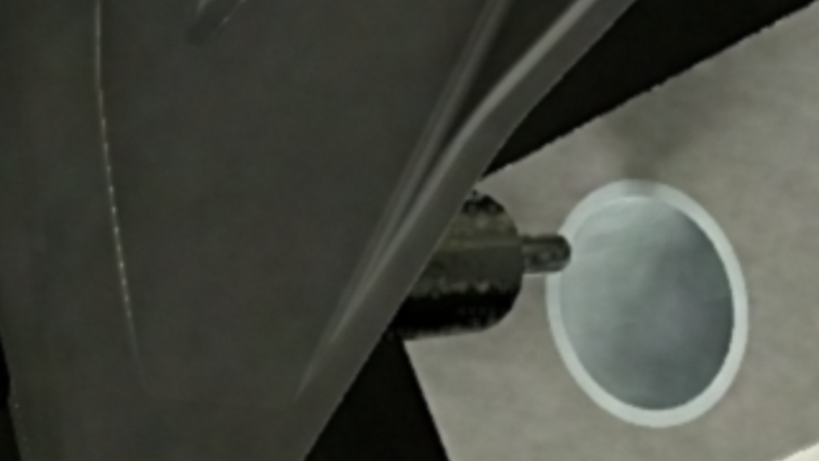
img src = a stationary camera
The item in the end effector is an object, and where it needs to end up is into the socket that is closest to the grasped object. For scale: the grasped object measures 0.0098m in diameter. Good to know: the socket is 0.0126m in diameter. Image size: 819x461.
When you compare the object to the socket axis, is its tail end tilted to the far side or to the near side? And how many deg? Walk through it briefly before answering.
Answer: If it were straight, the object would be seen about 39° from end-on
It's seen about 36° from end-on
Its tail end leans 39 - 36 = 3° to the near side, so its leading end points to the far side
So: near side, 3°

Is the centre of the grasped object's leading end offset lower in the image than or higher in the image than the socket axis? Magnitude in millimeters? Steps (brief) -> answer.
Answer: Leading end at (563, 251), socket at (645, 303)
Gap along the axis ≈ 7.2 mm
Pushed straight in, it lands at (639, 234)
Its miss has a component of 69.0 px toward the top of the picture
Scale that way ≈ 17.24 px/mm
Offset = 69.0 / 17.24 = 4.0 mm
So: higher, 4.0 mm

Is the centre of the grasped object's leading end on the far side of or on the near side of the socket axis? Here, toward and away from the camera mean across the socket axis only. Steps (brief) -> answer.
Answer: Leading end at (563, 251), socket at (645, 303)
Gap along the axis ≈ 7.2 mm
Pushed straight in, it lands at (639, 234)
Its miss has a component of 11.4 px to the near side
Scale that way ≈ 13.7 px/mm
Offset = 11.4 / 13.7 = 0.8 mm
So: near side

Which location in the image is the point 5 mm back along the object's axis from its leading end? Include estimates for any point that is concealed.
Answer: (511, 256)

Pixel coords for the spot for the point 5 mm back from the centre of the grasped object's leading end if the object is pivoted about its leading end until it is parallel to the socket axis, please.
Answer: (508, 264)
